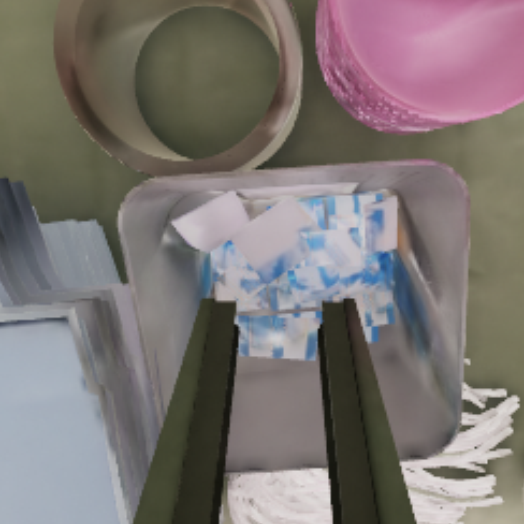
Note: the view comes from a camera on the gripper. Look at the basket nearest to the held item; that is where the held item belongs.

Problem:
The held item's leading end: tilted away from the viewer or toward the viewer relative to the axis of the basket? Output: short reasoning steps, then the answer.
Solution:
Leading end at (278, 334)
10 mm back along its center line: (277, 354)
If it were straight, that would be at (277, 348)
The difference has a component of 6.7 px away from the viewer
At about 2.46 px/mm, that's 6.7 / 2.46 = 2.7 mm
Its back end leans asin(2.7 / 10) = 16° that way, so its leading end points toward the viewer
Final answer: toward
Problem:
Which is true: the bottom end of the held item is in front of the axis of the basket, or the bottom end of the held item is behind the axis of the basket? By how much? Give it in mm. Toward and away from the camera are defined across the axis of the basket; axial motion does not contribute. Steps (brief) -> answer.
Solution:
Leading end at (278, 334), basket at (304, 335)
Gap along the axis ≈ 4.2 mm
Pushed straight in, it lands at (278, 328)
Its miss has a component of 6.7 px toward the viewer
Scale that way ≈ 2.23 px/mm
Offset = 6.7 / 2.23 = 3.0 mm
Final answer: 3.0 mm in front
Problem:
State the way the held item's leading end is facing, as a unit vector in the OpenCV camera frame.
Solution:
[0.01, -0.47, 0.88]
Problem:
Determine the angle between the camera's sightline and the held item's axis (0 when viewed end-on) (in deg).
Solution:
46
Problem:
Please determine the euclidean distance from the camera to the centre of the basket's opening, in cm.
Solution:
14.0 cm
